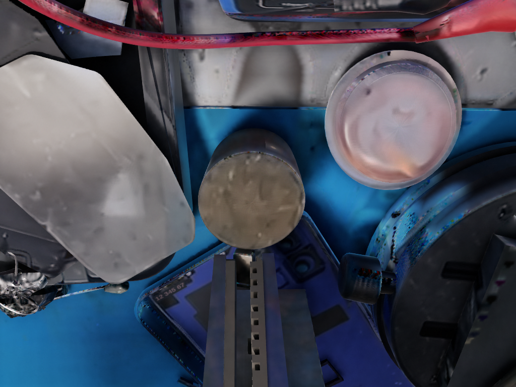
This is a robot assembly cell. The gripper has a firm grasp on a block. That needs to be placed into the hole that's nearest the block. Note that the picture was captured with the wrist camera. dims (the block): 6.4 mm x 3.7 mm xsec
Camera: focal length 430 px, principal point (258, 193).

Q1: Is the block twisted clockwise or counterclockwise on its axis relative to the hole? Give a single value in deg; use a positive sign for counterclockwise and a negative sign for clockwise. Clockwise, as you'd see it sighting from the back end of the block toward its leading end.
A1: -13
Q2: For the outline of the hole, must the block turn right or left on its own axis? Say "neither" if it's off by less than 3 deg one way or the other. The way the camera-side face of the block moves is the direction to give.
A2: Right
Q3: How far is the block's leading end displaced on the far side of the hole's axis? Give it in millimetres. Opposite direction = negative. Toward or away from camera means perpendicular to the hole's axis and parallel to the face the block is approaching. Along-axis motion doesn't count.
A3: +1.5
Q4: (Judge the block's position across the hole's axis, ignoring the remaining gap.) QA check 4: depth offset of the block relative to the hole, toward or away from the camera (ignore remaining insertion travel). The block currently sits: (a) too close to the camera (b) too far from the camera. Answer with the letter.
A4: b
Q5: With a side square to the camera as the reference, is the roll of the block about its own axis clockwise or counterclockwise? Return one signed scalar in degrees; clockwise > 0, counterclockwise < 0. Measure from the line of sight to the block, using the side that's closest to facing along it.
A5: +13
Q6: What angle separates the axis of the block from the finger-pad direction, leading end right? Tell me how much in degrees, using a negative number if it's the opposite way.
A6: -1
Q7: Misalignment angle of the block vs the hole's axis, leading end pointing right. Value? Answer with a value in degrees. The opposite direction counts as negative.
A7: 0
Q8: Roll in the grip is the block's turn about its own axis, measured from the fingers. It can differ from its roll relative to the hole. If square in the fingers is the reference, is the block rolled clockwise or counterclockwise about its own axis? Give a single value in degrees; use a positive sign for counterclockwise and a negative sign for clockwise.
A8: -13
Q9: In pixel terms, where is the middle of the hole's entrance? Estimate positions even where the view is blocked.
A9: (262, 345)
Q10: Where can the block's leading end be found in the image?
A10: (244, 285)
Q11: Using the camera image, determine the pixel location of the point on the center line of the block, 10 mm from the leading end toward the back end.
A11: (244, 258)
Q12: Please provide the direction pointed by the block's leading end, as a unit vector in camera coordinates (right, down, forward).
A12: [-0.01, 0.92, 0.40]
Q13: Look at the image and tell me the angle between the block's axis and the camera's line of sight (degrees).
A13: 55 deg
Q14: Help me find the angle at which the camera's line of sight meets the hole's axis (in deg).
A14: 47 deg
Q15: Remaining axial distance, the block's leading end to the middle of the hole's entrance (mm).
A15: 24.3 mm
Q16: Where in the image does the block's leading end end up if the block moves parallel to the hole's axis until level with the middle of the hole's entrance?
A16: (245, 342)
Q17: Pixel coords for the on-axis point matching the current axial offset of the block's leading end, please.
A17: (263, 287)
